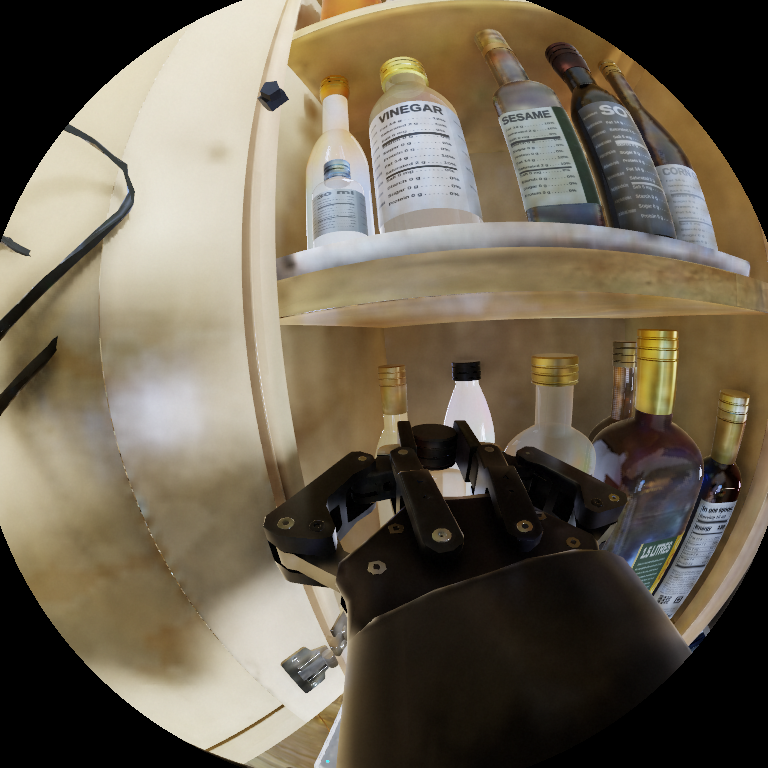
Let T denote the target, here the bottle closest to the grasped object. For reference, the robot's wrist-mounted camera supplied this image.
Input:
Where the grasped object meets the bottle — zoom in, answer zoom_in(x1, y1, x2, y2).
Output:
zoom_in(380, 410, 510, 540)
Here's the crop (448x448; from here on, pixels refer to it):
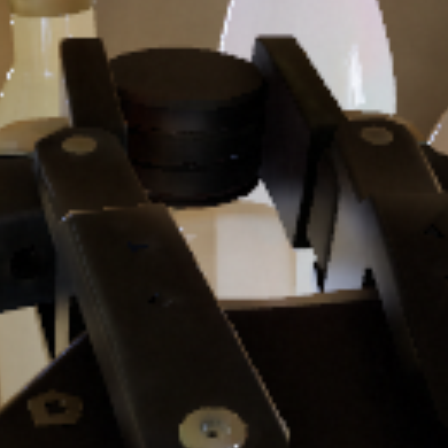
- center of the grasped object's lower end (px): (177, 171)
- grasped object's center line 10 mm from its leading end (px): (180, 120)
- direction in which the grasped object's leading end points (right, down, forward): [0.00, 0.98, 0.18]
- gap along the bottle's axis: 12 mm
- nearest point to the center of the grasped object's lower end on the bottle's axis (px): (228, 170)
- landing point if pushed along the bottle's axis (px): (179, 232)
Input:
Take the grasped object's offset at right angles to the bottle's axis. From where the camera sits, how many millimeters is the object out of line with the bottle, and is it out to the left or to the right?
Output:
9 mm, to the left
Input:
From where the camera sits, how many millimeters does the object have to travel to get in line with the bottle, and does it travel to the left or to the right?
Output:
9 mm, to the right
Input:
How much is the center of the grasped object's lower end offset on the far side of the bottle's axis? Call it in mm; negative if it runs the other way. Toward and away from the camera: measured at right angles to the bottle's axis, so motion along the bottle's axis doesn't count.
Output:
0
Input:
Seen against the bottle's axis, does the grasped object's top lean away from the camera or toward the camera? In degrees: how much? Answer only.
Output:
0.2° toward
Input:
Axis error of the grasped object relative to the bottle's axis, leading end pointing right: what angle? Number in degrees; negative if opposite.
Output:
-5.2
